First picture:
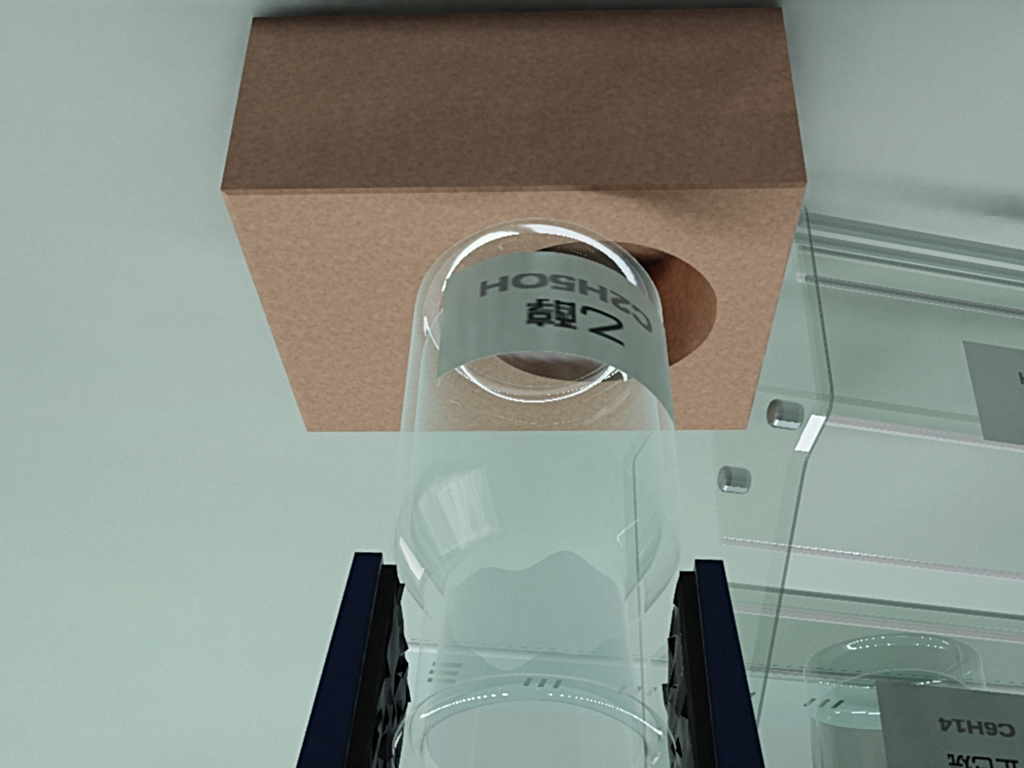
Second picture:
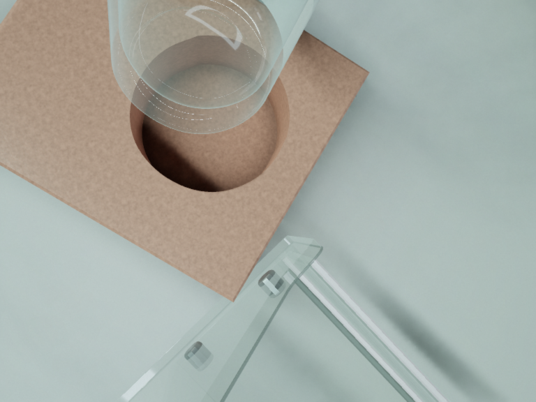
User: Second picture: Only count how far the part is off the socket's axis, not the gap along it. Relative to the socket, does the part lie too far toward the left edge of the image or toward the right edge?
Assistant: It lies too far toward the left edge.

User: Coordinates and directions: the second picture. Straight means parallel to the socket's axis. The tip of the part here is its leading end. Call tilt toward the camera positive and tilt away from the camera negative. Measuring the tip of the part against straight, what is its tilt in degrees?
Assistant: +12°

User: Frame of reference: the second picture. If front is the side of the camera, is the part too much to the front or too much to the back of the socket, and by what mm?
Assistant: Too much to the back, 13.0 mm.

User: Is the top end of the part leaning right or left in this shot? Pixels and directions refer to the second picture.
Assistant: Right.

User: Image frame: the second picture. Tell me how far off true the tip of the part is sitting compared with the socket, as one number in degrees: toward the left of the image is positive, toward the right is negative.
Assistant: 8°

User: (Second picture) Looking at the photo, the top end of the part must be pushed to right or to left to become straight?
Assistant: left
